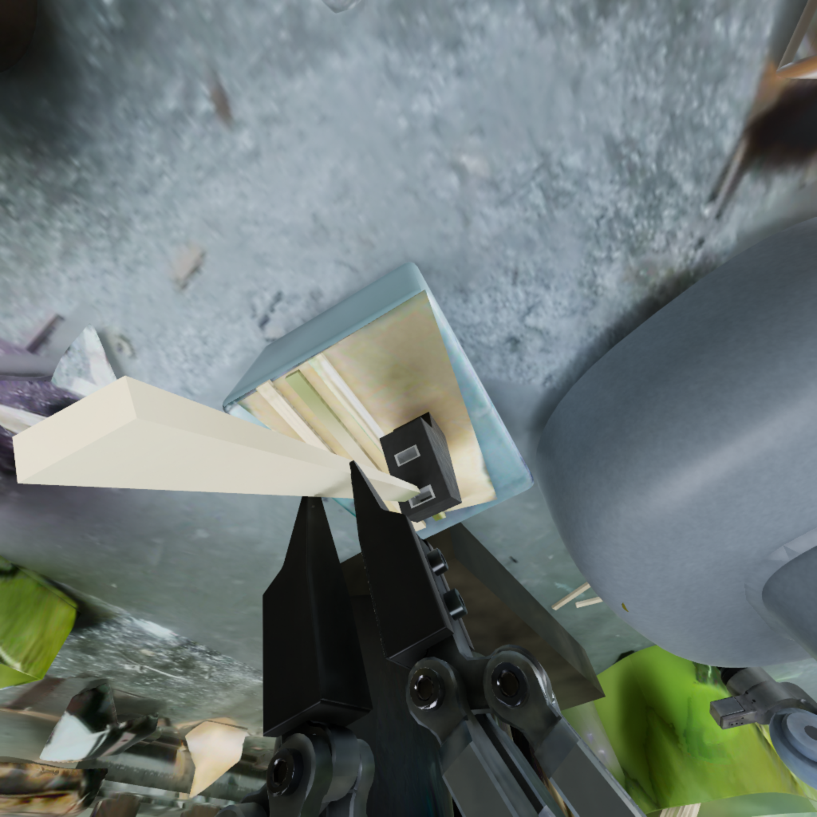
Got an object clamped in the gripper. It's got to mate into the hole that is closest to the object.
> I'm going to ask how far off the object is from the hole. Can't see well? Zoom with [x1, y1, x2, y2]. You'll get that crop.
[350, 430, 450, 530]
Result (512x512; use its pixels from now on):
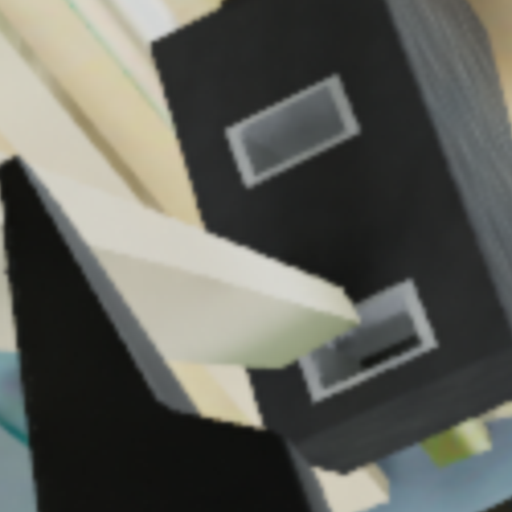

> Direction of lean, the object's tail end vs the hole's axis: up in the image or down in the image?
Down

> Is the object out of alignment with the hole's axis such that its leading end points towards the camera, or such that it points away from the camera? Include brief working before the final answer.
Leading end at (311, 328)
50 mm back along its center line: (250, 315)
If it were straight, that would be at (156, 260)
The difference has a component of 99.4 px towards the camera
At about 6.8 px/mm, that's 99.4 / 6.8 = 14.6 mm
Its tail end leans asin(14.6 / 50) = 17° that way, so its leading end points away from the camera
Final answer: Away

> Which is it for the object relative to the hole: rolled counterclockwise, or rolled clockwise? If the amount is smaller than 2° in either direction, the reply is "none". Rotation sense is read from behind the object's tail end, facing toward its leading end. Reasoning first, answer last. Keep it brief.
Across its leading end, its midline runs from (301, 310) to (320, 346)
Matched to the hole, that would run from (303, 309) to (318, 347)
So it's rolled about 7° counterclockwise
Final answer: Counterclockwise

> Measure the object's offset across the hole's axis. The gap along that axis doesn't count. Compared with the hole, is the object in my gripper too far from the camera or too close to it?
It's too far from the camera.

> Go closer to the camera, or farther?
Closer.

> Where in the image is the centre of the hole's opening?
(362, 340)

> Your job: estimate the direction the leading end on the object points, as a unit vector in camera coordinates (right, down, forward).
[0.16, 0.27, 0.95]

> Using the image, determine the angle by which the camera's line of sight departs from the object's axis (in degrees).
9°

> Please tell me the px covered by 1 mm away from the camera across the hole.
6.0

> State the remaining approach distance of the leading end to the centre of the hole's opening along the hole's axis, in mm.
4.8 mm

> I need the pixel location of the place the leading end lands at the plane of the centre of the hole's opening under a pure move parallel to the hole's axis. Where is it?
(323, 334)

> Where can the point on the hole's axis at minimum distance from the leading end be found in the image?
(350, 335)
